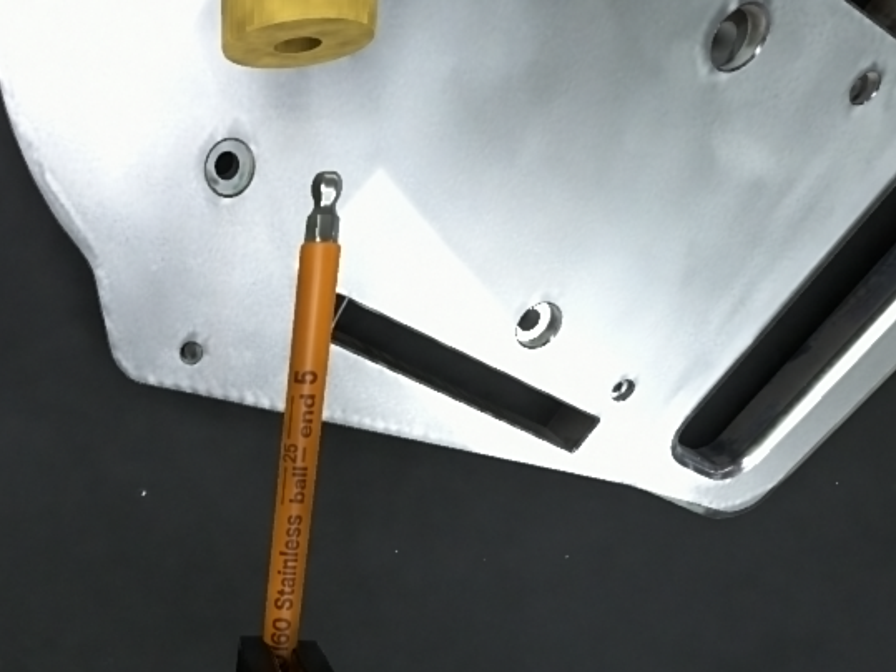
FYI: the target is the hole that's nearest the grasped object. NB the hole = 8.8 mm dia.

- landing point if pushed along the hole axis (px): (333, 28)
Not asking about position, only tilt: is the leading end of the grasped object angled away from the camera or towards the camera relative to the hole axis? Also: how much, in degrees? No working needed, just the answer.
away, 3 degrees
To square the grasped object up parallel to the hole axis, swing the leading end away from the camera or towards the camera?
towards
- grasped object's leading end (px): (328, 172)
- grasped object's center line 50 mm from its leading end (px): (300, 448)
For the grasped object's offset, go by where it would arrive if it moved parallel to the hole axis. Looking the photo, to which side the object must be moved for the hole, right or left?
Left
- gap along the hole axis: 21 mm
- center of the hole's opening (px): (297, 45)
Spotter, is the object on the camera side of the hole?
Yes
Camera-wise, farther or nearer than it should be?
Nearer
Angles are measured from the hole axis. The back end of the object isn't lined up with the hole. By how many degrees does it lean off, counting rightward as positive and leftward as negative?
-4°
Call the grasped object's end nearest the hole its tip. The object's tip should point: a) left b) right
a
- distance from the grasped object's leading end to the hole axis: 9 mm
